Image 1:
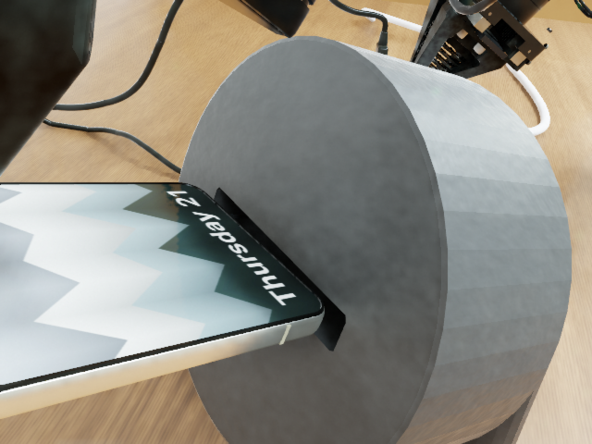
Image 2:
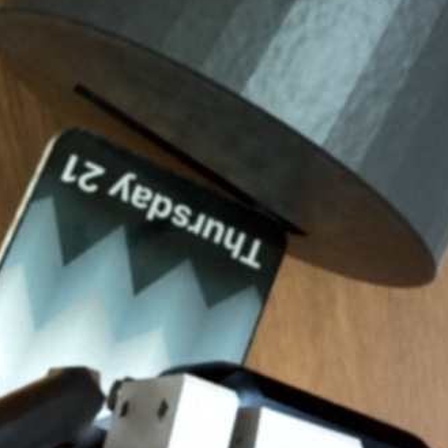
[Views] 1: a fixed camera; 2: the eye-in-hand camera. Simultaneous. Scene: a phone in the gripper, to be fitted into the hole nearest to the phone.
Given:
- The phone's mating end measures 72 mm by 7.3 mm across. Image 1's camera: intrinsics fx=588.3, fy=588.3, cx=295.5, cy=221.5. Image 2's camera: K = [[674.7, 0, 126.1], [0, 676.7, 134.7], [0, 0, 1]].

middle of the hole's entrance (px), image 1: [267, 258]
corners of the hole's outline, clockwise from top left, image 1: [217, 185], [347, 317], [332, 353], [208, 215]
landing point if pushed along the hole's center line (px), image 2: [189, 159]

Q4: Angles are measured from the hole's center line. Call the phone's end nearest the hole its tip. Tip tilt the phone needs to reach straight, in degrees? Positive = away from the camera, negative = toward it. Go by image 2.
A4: +2°

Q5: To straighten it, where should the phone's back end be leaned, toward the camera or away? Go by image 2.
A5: It should be leaned toward the camera.
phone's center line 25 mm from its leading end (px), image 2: [145, 259]

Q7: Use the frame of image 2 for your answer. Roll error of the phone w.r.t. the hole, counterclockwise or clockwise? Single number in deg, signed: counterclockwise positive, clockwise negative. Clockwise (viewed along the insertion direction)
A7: -2

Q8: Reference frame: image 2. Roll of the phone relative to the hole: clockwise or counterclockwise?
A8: clockwise
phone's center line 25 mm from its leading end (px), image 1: [186, 255]
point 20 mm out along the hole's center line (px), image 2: [154, 224]

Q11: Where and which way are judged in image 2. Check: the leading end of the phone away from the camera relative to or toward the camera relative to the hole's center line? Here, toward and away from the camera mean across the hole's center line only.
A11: toward

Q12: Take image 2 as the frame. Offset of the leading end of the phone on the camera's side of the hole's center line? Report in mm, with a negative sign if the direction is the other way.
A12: 3.0
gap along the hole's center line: 4.7 mm
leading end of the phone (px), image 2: [181, 173]
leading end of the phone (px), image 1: [255, 248]
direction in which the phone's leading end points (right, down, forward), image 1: [0.70, -0.05, 0.71]

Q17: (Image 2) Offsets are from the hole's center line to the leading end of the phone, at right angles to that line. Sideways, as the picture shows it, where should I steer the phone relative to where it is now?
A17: Further right
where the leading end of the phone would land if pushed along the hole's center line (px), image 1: [267, 248]
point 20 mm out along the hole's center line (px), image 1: [210, 259]
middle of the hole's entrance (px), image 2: [190, 162]
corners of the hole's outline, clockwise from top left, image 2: [78, 82], [311, 236], [292, 234], [72, 90]
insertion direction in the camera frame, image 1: [0.78, 0.02, 0.62]
